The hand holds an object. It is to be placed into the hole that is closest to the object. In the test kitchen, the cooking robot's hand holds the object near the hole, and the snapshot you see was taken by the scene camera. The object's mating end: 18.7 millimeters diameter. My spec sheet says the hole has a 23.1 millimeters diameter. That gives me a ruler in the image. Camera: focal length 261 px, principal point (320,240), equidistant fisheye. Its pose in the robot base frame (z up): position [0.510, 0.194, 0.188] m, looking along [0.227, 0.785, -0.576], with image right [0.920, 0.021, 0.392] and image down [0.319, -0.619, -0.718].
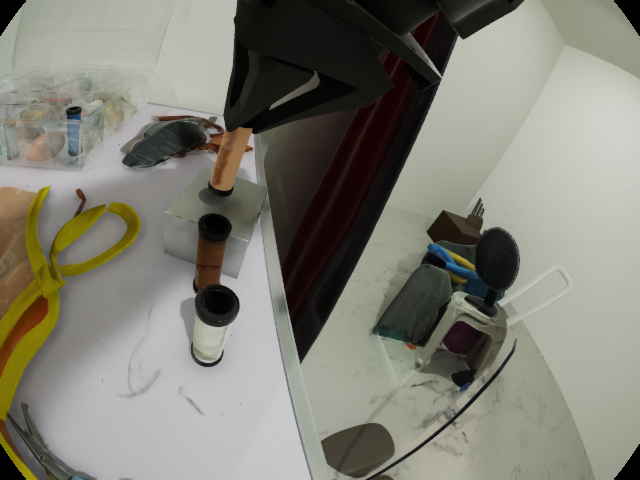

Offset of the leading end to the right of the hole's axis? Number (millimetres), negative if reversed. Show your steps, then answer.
Leading end at (219,190), hole at (214,196)
Gap along the axis ≈ 4.7 mm
Pushed straight in, it lands at (218,195)
Its miss has a component of 4.0 px to the right
Scale that way ≈ 1.37 px/mm
Offset = 4.0 / 1.37 = 2.9 mm
So: +2.9

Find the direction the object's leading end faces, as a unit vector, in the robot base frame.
[-0.01, -0.04, -1.00]

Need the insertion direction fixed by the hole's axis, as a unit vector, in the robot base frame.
[0.00, 0.00, -1.00]

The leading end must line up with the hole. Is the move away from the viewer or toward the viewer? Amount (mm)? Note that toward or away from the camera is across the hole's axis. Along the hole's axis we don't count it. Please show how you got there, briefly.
Leading end at (219,190), hole at (214,196)
Gap along the axis ≈ 4.7 mm
Pushed straight in, it lands at (218,195)
Its miss has a component of 1.7 px away from the viewer
Scale that way ≈ 0.78 px/mm
Offset = 1.7 / 0.78 = 2.2 mm
So: Toward, 2.2 mm
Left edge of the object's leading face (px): (207,187)
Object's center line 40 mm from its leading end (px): (233,137)
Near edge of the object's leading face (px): (218,197)
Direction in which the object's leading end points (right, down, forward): [-0.40, 0.74, 0.54]
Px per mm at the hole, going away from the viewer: 0.8
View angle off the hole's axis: 56 degrees
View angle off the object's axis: 59 degrees
